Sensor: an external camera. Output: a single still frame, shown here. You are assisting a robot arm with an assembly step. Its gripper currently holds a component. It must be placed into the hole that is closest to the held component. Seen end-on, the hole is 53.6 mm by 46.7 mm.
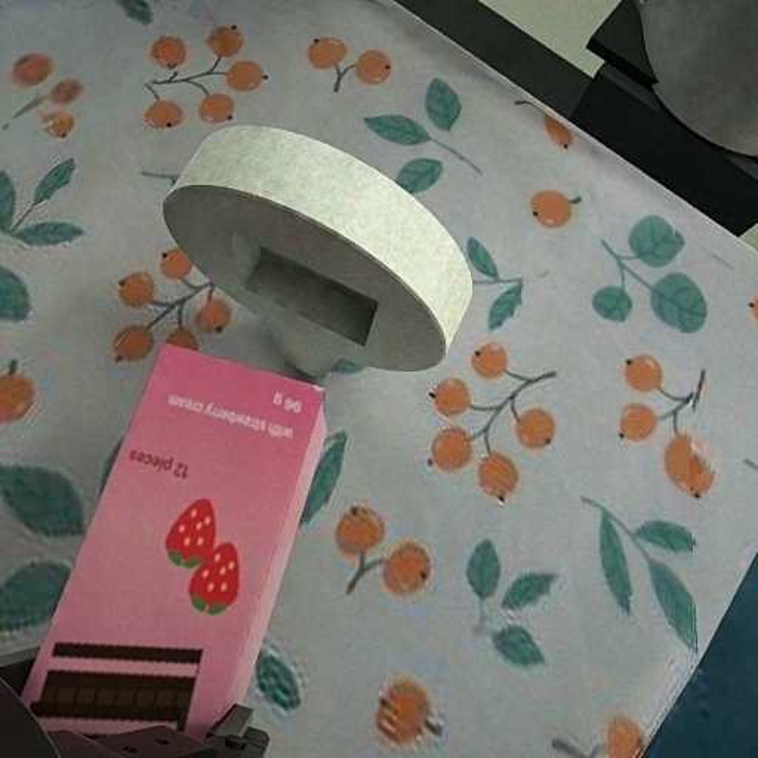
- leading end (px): [254, 383]

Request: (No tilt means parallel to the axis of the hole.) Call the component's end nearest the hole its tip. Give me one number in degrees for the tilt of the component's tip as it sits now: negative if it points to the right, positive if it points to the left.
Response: +9°

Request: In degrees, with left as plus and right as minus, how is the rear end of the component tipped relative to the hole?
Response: -9°

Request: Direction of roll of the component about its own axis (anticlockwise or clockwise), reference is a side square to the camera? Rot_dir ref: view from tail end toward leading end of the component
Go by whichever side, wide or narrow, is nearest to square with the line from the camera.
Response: anticlockwise

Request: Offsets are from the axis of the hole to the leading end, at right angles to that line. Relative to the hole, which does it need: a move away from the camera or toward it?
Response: away

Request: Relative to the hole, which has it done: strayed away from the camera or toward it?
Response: toward
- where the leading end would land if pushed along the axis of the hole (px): [306, 289]
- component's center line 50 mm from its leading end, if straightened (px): [176, 523]
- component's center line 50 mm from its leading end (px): [200, 532]
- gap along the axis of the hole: 38 mm
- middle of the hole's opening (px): [303, 294]

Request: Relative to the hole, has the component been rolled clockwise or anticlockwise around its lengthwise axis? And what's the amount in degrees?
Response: anticlockwise, 5°

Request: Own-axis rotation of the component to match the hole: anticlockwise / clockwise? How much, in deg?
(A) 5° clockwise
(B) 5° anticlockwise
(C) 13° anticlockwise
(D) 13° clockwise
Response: A
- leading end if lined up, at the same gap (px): [252, 385]
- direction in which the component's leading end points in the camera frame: [0.27, -0.92, 0.29]
